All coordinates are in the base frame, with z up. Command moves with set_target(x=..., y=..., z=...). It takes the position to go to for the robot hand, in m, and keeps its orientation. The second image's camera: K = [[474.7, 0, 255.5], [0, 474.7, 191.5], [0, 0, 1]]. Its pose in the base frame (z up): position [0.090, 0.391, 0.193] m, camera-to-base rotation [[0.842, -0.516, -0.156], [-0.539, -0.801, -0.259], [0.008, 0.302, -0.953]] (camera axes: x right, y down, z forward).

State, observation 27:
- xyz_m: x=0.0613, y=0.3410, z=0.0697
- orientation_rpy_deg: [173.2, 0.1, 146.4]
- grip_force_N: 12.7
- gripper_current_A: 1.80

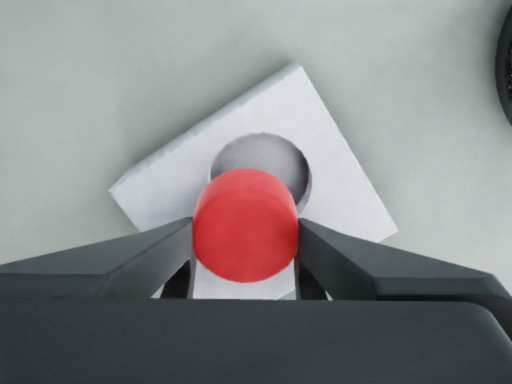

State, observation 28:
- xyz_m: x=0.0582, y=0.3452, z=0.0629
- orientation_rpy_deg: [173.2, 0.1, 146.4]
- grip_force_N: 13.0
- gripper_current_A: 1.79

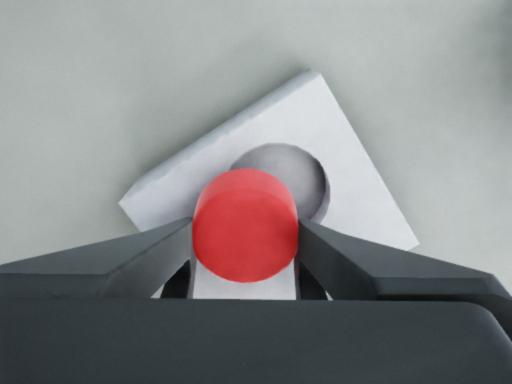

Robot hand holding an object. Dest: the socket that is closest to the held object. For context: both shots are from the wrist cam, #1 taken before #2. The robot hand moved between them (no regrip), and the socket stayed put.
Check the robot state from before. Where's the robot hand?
x=0.0582, y=0.3452, z=0.0629
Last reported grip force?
13.0 N
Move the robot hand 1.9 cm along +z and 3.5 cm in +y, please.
set_target(x=0.0582, y=0.3802, z=0.0819)
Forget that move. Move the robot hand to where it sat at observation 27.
set_target(x=0.0613, y=0.3410, z=0.0697)
